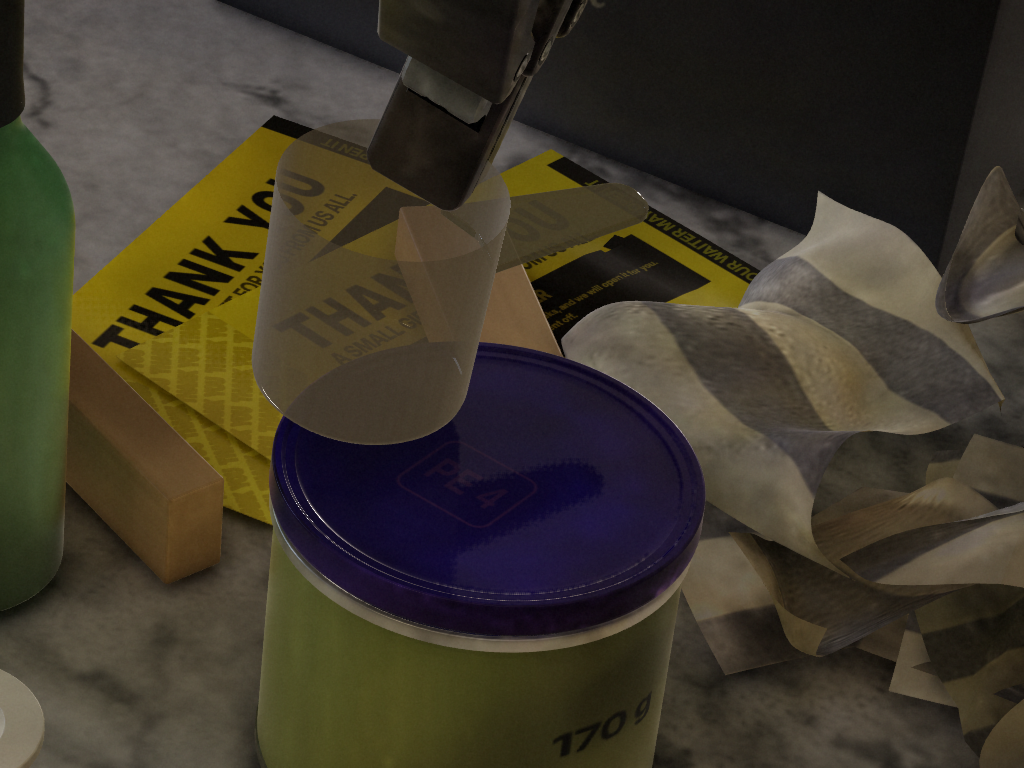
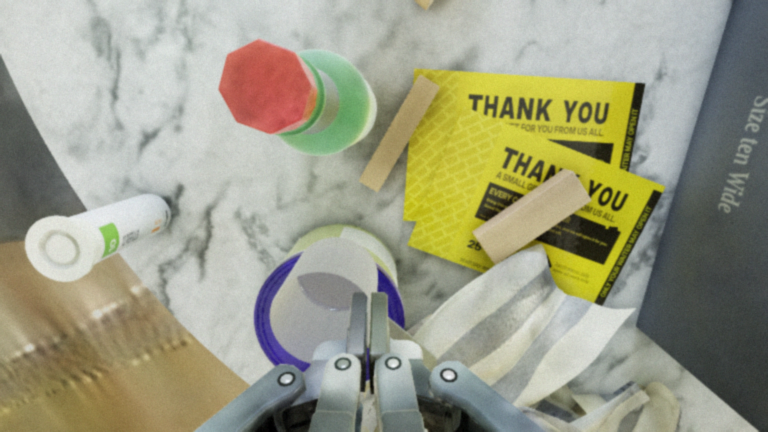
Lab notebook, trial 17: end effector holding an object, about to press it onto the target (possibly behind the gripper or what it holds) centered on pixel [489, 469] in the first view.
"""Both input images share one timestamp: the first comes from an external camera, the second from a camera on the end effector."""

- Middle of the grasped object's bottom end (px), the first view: (358, 379)
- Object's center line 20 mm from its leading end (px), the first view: (372, 301)
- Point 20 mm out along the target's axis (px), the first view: (500, 387)
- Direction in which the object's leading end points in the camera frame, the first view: [-0.17, 0.77, 0.62]
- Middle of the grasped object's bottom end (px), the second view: (337, 273)
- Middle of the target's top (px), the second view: (329, 322)
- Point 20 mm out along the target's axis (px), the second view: (324, 340)
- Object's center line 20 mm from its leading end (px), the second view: (332, 290)
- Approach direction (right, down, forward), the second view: [0.00, -0.22, 0.98]
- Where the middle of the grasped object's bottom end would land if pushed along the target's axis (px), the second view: (338, 269)
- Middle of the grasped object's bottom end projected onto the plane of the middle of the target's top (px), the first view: (355, 405)

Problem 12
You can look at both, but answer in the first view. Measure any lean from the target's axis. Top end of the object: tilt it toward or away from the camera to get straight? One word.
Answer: away

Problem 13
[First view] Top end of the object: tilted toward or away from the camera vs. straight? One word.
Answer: toward

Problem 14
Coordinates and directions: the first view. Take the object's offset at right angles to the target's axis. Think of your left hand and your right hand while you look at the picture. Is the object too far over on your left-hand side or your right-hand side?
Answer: It's too far over on the left-hand side.

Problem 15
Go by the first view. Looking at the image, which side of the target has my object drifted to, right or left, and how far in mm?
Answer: Left, 28.1 mm

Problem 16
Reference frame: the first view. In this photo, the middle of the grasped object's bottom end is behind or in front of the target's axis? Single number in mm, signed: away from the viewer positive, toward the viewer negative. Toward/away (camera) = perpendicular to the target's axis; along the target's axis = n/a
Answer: 16.2

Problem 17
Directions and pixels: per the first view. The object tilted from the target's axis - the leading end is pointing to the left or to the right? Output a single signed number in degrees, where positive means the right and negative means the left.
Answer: -3

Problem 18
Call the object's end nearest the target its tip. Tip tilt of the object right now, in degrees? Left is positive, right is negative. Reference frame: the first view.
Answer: +3°
